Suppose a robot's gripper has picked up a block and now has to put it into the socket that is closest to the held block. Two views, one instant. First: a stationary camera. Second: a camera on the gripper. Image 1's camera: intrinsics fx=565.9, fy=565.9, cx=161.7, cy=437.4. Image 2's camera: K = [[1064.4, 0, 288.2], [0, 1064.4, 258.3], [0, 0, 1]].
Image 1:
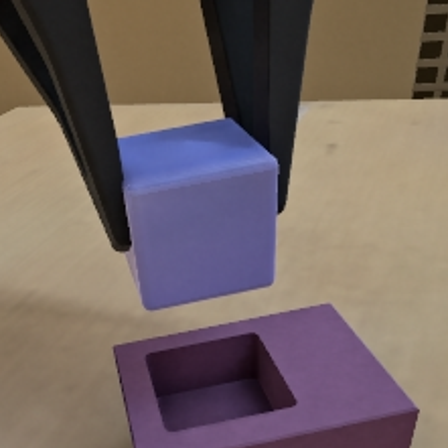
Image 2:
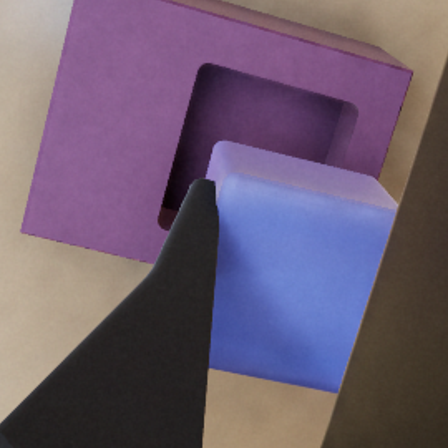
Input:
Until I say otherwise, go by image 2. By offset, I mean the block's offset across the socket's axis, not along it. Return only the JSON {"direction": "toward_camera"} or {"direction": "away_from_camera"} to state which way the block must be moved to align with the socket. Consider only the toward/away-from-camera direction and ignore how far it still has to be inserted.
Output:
{"direction": "toward_camera"}
